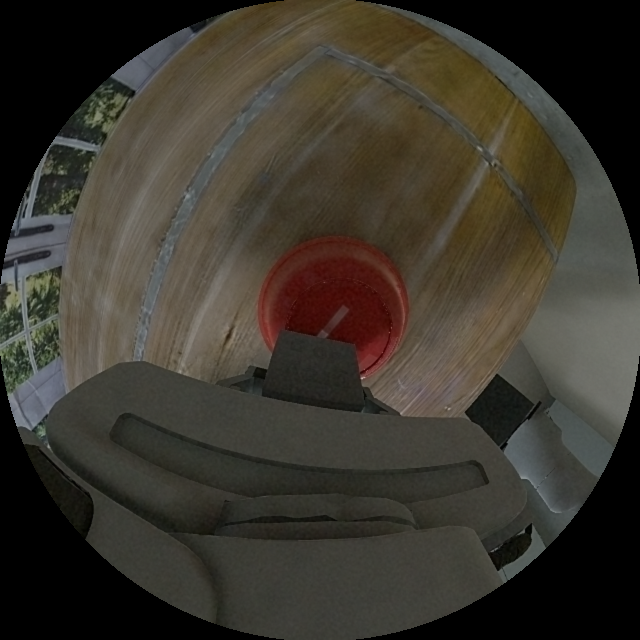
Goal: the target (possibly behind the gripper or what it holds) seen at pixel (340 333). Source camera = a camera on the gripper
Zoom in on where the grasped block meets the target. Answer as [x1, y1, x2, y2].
[220, 260, 460, 500]
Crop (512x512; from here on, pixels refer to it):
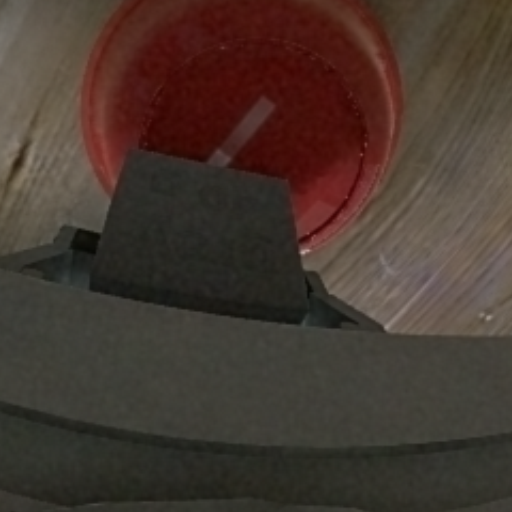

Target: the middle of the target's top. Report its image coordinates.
(256, 156)

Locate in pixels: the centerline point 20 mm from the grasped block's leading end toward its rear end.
(188, 264)

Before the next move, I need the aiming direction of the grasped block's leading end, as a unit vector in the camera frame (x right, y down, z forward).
[0.02, -0.52, 0.85]

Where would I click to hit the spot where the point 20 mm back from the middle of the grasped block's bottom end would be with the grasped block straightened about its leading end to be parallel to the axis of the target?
(190, 252)

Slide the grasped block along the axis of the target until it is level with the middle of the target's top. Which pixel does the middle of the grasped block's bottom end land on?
(194, 195)

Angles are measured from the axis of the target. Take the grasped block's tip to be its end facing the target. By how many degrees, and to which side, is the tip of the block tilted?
3° to the right

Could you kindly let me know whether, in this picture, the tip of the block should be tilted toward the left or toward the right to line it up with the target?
The tip should be tilted toward the left.

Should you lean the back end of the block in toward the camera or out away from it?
toward

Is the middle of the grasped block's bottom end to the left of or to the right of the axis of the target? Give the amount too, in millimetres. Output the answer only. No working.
26 mm left

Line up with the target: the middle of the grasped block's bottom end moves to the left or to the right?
Right

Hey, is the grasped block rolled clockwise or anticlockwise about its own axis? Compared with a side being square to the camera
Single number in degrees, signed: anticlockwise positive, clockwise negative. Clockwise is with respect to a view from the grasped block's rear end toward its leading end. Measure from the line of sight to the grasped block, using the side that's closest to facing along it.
-8

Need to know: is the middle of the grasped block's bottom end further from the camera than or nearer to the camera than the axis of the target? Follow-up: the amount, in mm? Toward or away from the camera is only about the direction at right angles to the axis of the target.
14 mm further

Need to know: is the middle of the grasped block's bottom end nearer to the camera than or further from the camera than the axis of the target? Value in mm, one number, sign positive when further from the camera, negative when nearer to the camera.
+14
